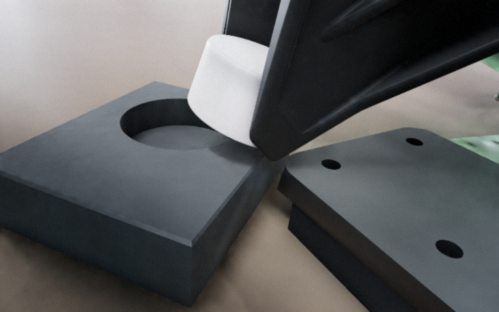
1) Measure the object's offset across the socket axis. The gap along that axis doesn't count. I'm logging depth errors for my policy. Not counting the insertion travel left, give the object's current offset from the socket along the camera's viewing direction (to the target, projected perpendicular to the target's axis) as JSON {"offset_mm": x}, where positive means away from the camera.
{"offset_mm": -11.2}
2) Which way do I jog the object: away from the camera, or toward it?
away
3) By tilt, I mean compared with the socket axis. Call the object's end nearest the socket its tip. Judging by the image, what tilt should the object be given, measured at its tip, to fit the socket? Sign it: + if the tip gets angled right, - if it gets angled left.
16°
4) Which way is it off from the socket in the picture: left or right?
Right
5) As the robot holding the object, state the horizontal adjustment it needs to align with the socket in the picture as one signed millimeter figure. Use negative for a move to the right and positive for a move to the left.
+21.3 mm
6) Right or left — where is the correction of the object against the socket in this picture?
Left
